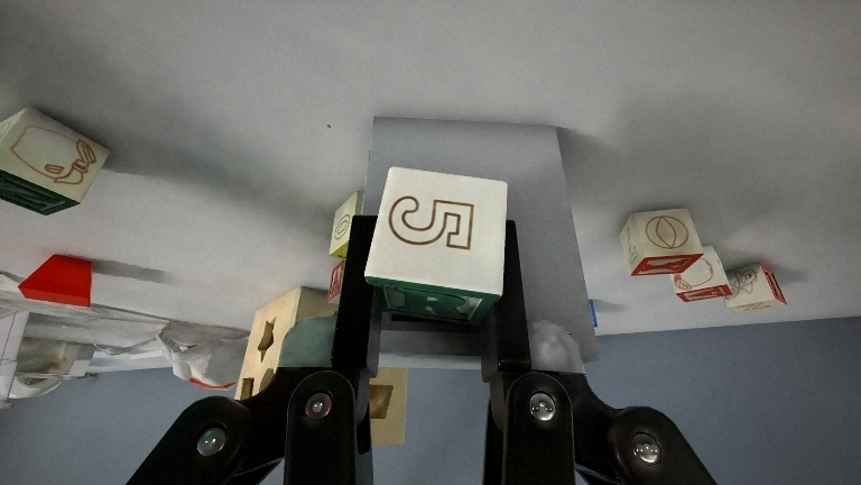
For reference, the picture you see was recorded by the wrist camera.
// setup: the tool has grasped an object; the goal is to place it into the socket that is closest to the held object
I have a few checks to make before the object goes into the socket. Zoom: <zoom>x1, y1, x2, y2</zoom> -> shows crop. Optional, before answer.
<zoom>330, 160, 520, 350</zoom>
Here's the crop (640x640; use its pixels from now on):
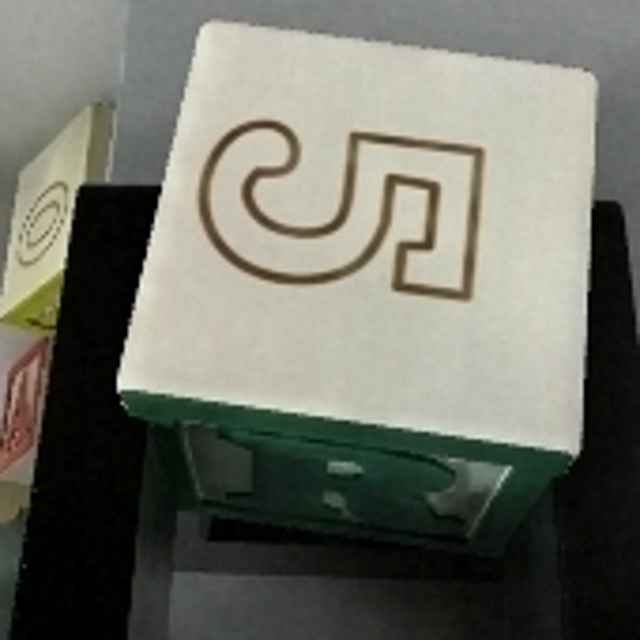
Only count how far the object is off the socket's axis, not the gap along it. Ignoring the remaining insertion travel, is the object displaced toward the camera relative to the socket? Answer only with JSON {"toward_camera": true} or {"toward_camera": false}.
{"toward_camera": true}
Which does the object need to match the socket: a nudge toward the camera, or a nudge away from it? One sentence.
It needs a nudge away from the camera.
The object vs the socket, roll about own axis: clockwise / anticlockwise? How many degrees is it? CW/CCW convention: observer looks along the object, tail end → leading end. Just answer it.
7° clockwise
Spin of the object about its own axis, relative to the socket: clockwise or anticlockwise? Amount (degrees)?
7° clockwise
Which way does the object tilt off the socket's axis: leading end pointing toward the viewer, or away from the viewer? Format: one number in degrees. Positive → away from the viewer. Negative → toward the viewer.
1
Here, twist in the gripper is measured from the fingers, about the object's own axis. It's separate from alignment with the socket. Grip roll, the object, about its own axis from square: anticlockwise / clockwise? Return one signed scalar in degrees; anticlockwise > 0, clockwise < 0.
-7
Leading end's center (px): [353, 374]
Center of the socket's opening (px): [369, 387]
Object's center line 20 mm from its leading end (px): [365, 280]
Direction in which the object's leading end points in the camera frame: [-0.03, 0.44, 0.90]
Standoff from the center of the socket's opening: 0.0053 m
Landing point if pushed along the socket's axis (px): [349, 394]
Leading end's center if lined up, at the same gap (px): [374, 366]
